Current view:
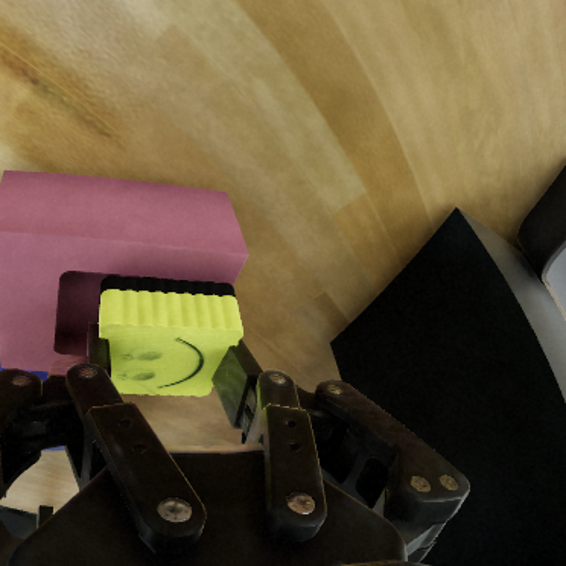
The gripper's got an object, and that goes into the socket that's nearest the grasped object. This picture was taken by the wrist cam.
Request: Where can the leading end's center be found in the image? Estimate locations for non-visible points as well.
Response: (159, 319)
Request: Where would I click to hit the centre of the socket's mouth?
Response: (124, 322)
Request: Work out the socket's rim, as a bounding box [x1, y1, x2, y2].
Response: [53, 269, 209, 361]
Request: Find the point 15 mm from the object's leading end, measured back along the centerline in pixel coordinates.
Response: (161, 351)
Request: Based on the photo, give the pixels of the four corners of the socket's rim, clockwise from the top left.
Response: (60, 269), (209, 282), (171, 361), (53, 353)
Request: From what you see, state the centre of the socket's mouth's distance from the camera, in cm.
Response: 18.0 cm
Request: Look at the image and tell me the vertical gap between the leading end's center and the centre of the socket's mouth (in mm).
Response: 1
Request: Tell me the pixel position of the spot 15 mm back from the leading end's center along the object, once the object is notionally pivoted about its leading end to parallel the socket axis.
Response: (162, 351)
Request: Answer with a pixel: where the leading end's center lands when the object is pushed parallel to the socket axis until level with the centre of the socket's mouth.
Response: (159, 317)
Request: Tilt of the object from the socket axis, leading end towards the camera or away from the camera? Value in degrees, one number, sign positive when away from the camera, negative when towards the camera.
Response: -0.2
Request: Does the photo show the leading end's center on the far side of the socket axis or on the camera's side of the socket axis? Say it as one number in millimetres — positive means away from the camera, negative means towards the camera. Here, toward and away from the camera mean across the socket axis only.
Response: -1
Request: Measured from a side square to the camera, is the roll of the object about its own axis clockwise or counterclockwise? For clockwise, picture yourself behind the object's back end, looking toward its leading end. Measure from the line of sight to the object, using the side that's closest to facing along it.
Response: Clockwise
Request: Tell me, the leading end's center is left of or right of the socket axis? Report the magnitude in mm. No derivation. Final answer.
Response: 14 mm right
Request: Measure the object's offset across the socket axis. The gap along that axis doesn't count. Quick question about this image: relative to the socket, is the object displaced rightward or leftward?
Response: It's displaced rightward.
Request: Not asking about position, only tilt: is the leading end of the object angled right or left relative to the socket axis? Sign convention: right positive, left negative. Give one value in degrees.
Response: 1.4
